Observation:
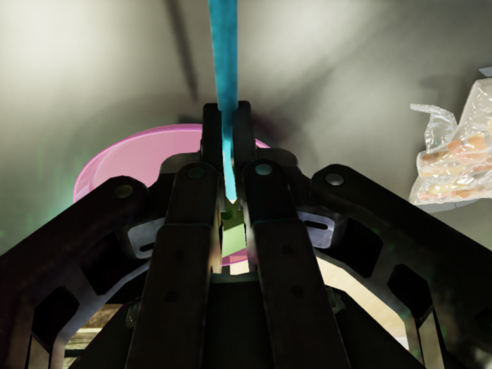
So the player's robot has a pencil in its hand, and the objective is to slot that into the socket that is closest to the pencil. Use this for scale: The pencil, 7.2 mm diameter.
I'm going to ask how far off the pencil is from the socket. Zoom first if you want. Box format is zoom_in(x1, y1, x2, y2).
zoom_in(180, 150, 280, 250)
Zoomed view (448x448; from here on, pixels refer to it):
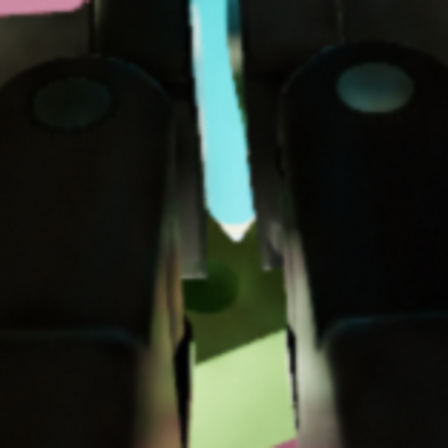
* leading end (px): (236, 237)
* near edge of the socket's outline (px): (199, 313)
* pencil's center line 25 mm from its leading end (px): (232, 168)
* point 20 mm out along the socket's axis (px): (221, 200)
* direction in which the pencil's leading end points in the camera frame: [-0.02, 0.39, 0.92]
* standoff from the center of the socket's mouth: 15.2 mm
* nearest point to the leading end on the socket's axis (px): (217, 221)
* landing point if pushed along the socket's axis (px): (222, 300)
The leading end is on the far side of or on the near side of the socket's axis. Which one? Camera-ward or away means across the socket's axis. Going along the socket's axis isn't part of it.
near side
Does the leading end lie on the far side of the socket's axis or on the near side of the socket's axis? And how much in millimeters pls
near side, 2.1 mm
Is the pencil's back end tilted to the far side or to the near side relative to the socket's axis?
near side
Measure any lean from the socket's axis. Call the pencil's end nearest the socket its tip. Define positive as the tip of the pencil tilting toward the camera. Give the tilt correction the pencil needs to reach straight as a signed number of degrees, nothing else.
18.4
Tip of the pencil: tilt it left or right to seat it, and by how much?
Left by 5.3°
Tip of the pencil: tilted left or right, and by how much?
Right by 5.3°
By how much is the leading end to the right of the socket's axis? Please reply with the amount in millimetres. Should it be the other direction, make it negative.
3.0
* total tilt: 19.2 deg
